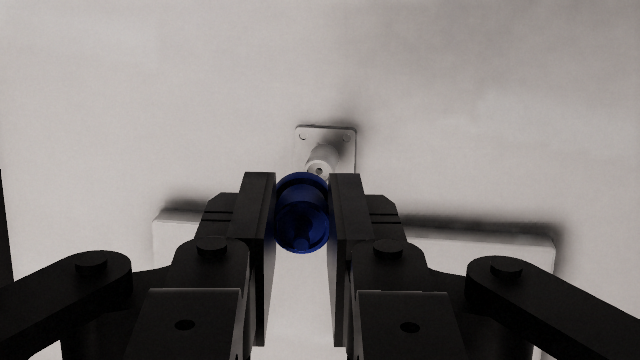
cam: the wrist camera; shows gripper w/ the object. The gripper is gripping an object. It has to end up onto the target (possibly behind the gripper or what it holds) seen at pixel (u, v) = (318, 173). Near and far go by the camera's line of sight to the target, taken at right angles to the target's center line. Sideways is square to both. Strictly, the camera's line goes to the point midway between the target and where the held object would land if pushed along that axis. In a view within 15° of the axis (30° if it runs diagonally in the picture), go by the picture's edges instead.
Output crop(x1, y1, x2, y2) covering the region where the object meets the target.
crop(230, 90, 400, 260)
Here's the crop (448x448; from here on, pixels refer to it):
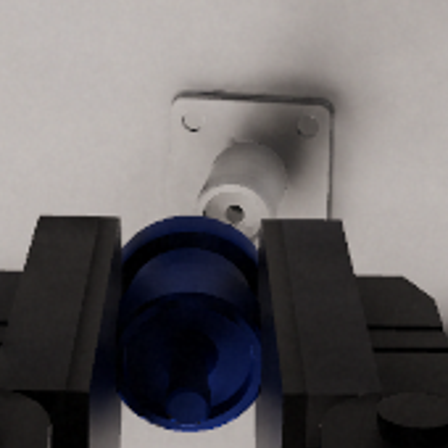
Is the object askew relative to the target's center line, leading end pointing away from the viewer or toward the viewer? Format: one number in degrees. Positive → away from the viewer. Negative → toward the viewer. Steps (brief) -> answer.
Leading end at [189, 285]
20 mm back along its center line: [188, 398]
If it were straight, that would be at [153, 371]
The difference has a component of 13.1 px away from the viewer
At about 11.59 px/mm, that's 13.1 / 11.59 = 1.1 mm
Its tail end leans asin(1.1 / 20) = 3° that way, so its leading end points toward the viewer
Answer: -3
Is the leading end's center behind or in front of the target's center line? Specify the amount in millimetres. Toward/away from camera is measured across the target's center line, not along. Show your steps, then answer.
Leading end at [189, 285], target at [232, 220]
Gap along the axis ≈ 25.3 mm
Pushed straight on, it lands at [225, 201]
Its miss has a component of 15.2 px toward the viewer
Scale that way ≈ 9.34 px/mm
Offset = 15.2 / 9.34 = 1.6 mm
Answer: in front, 1.6 mm
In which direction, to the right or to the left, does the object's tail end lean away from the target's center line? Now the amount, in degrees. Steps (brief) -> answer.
Leading end at [189, 285]
20 mm back along its center line: [188, 398]
If it were straight, that would be at [153, 371]
The difference has a component of 42.4 px to the right
At about 12.68 px/mm, that's 42.4 / 12.68 = 3.3 mm
Its tail end leans asin(3.3 / 20) = 9° that way, so its leading end points to the left
Answer: right, 9°
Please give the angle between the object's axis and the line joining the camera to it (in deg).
26°
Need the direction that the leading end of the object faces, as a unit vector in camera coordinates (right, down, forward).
[-0.02, -0.42, 0.91]
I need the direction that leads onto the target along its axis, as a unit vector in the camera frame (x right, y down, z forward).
[0.12, -0.31, 0.94]
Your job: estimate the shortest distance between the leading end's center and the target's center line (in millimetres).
2.1 mm
